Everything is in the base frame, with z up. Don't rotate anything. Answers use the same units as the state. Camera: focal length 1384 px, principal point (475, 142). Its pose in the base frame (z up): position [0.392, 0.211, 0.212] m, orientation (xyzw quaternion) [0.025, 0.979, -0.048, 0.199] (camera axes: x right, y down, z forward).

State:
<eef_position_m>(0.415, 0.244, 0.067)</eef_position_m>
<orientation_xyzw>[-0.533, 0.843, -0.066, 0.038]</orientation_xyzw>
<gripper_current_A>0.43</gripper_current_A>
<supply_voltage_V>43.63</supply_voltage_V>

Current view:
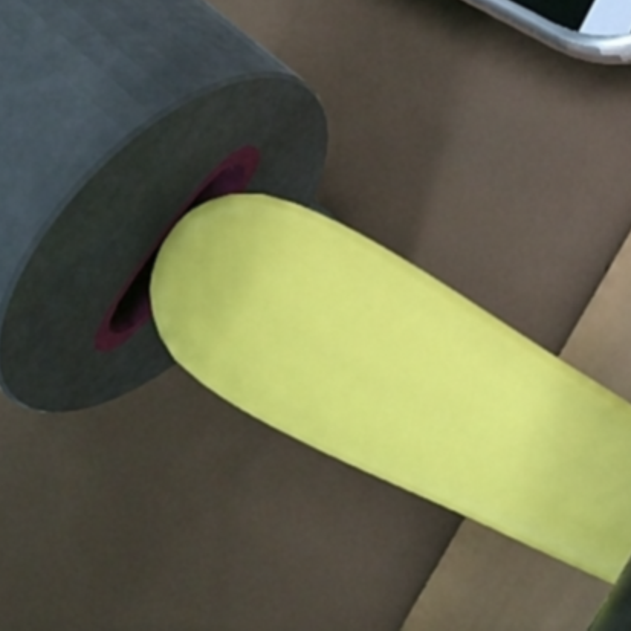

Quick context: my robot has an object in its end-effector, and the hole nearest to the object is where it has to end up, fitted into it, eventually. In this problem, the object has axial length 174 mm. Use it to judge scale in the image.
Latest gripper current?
0.43 A
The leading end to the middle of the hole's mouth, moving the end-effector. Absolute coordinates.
(0.419, 0.244, 0.059)
